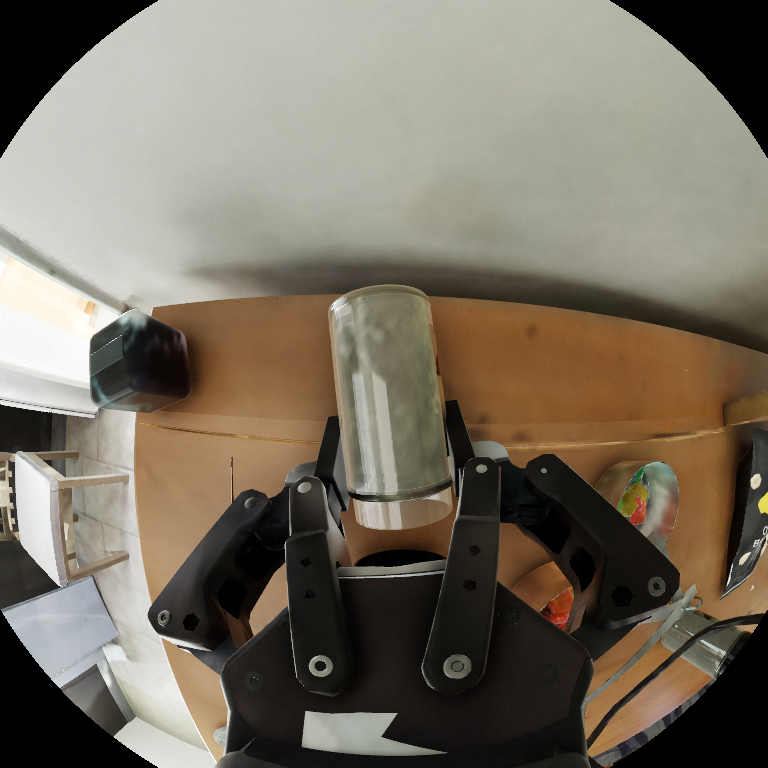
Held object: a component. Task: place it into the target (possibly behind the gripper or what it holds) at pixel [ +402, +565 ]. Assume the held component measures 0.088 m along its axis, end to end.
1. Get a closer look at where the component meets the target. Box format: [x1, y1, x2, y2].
[250, 230, 680, 660]
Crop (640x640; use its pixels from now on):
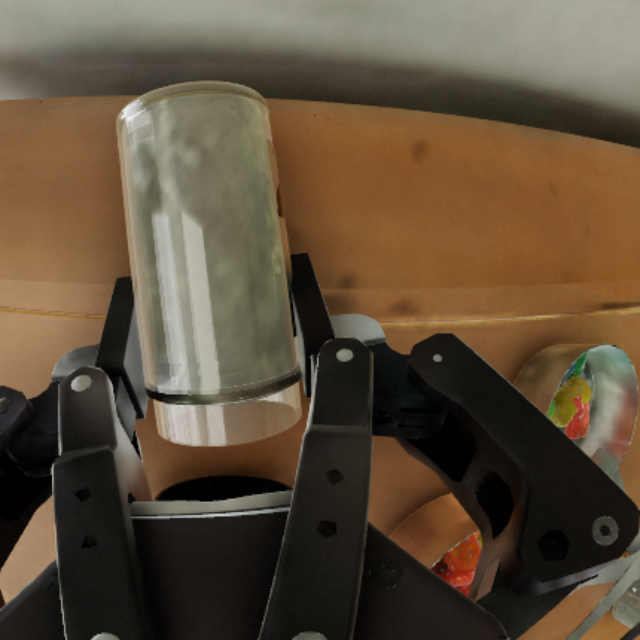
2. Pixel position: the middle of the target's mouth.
(227, 499)
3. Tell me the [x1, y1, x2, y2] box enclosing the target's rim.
[157, 475, 297, 530]
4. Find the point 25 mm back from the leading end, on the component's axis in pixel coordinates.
(218, 333)
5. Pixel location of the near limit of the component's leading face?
(230, 445)
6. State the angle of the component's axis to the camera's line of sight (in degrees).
72
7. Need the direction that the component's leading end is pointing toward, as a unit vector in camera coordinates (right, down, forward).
[0.12, 0.99, -0.11]
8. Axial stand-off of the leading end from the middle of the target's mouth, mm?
28 mm
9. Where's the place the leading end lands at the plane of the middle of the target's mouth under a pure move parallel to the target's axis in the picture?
(230, 508)
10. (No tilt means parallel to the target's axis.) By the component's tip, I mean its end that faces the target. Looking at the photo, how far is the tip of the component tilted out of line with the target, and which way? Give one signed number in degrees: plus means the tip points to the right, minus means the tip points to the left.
5°
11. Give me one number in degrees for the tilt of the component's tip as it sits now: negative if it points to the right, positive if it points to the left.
-5°
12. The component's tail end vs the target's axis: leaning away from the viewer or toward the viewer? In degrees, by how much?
3° toward
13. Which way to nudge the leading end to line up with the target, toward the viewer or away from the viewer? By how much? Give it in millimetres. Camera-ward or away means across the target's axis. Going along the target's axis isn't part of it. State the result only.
7 mm away
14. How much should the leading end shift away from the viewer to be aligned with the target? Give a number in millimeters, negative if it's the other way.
+7
